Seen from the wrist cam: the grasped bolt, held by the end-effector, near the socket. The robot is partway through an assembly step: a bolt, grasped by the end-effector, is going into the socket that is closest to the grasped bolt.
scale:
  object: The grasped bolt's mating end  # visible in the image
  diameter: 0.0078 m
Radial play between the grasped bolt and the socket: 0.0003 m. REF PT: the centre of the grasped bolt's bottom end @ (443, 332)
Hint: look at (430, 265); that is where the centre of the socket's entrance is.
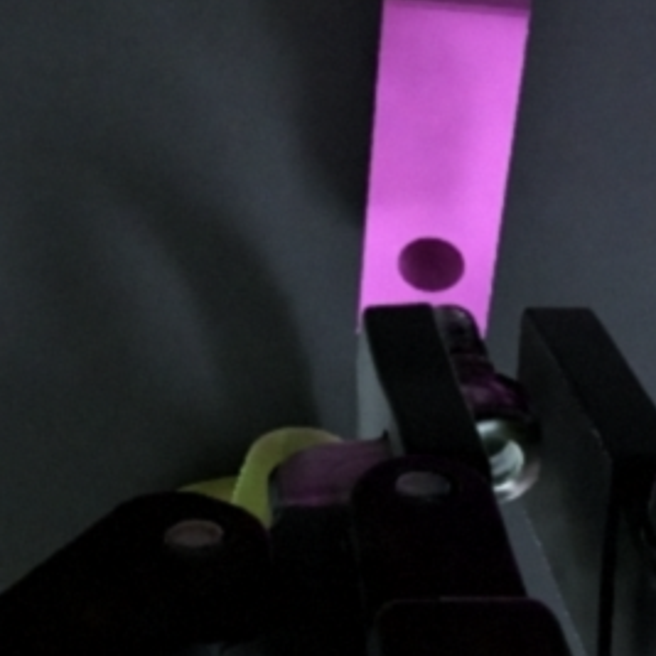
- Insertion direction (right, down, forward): [0.19, -0.57, 0.80]
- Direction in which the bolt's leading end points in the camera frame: [-0.06, -0.52, 0.85]
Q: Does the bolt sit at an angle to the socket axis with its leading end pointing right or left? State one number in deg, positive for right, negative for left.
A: -14.4
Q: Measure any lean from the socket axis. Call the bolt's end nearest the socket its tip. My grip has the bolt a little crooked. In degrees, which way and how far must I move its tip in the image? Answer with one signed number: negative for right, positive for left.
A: -14.4°
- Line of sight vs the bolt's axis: 35.9°
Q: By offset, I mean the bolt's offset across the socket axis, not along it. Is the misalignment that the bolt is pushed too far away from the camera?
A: No
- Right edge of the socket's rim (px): (464, 268)
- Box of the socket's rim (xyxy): [397, 237, 465, 292]
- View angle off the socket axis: 35.4°
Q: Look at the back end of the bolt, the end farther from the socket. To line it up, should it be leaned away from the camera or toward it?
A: Away
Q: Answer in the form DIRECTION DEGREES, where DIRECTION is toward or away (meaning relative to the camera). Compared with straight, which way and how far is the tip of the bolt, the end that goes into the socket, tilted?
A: away 4.8
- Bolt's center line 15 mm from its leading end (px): (471, 409)
